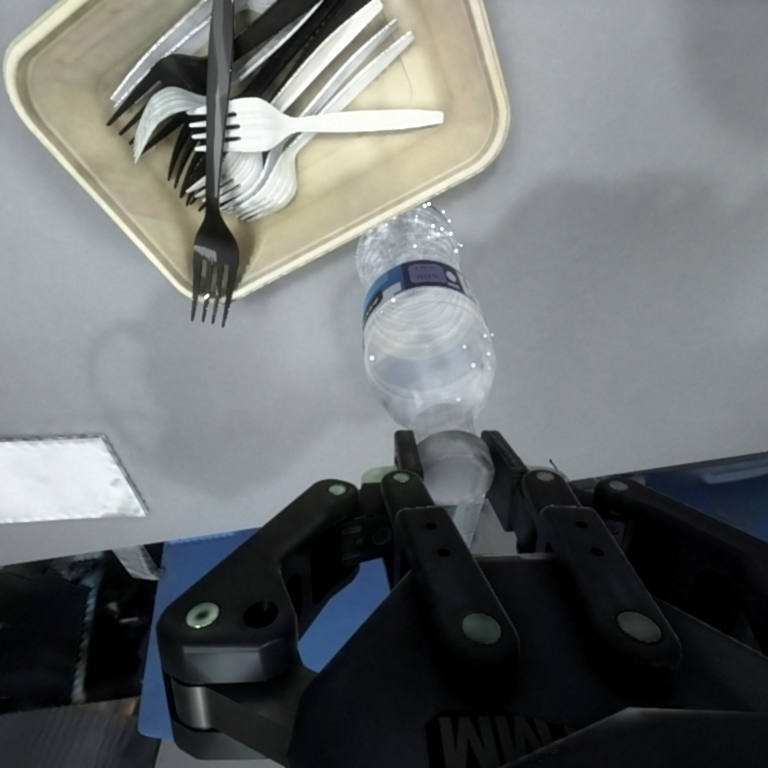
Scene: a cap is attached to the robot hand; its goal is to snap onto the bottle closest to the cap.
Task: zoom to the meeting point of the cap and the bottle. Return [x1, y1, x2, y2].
[410, 370, 520, 480]
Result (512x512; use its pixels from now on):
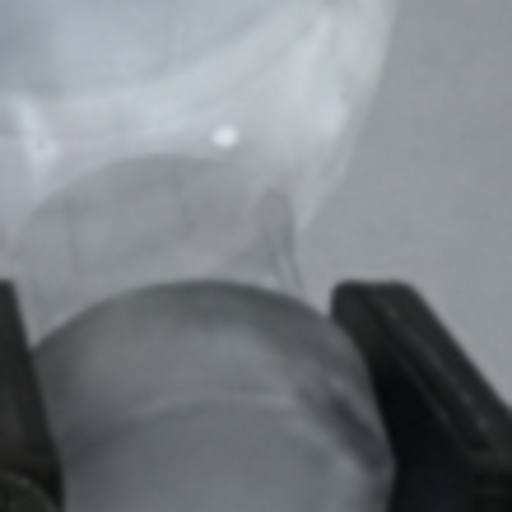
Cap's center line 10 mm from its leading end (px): (201, 501)
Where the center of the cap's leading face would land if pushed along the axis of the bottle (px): (172, 354)
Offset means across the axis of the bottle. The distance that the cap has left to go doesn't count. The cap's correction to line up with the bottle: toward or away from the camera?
Toward
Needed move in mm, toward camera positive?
2.0 mm
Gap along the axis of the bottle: 5.1 mm
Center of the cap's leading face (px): (182, 401)
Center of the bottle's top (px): (170, 338)
